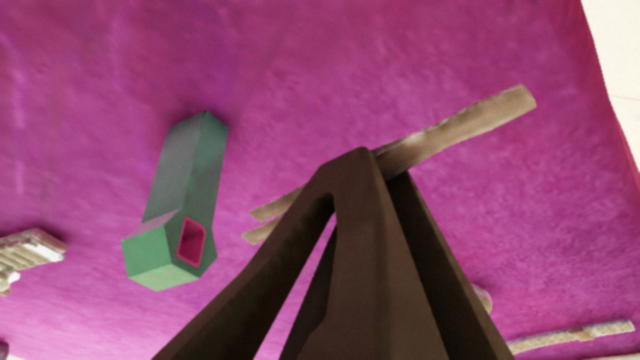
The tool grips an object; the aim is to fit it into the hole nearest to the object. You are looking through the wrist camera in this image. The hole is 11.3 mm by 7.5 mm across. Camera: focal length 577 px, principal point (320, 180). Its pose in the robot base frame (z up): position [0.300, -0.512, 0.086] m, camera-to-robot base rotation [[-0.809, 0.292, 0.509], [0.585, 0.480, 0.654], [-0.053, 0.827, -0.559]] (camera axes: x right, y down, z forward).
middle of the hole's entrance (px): (191, 241)
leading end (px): (250, 228)
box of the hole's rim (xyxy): [178, 219, 204, 264]
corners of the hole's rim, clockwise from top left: (186, 219), (204, 230), (197, 264), (178, 254)
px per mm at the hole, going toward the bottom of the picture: 3.5
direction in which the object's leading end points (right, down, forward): [-0.76, 0.39, 0.52]
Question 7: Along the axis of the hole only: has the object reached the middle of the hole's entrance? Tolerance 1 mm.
no
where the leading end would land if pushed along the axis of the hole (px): (201, 244)
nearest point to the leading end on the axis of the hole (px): (240, 225)
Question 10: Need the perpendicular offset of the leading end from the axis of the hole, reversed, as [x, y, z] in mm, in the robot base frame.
[0.0, -3.6, 0.7]
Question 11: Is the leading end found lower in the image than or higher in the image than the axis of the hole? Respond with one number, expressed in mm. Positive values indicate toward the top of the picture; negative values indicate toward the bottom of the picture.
-2
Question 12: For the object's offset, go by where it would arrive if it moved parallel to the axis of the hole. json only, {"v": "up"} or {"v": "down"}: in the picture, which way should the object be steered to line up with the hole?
{"v": "up"}
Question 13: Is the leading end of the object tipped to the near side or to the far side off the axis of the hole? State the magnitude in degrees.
1° to the far side
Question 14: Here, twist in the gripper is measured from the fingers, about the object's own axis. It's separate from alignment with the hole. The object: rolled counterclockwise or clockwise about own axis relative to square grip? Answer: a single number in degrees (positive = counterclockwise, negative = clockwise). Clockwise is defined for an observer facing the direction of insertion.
-2
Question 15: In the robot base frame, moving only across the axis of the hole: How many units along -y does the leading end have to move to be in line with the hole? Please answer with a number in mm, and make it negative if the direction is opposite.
4
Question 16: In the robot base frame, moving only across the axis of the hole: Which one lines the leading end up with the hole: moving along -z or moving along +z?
+z
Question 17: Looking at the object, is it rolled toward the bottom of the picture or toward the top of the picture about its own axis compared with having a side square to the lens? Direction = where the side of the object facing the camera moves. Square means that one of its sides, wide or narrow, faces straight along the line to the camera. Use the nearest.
down
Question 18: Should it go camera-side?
Yes.
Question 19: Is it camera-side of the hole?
No.
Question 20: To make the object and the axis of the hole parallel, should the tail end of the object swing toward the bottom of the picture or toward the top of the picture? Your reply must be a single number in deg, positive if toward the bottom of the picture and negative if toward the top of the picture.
6
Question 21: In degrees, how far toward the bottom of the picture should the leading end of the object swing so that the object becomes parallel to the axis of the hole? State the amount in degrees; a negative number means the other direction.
-6
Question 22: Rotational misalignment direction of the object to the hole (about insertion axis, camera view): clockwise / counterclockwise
clockwise
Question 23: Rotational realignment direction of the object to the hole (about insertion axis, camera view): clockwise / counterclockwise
counterclockwise
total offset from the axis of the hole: 4 mm
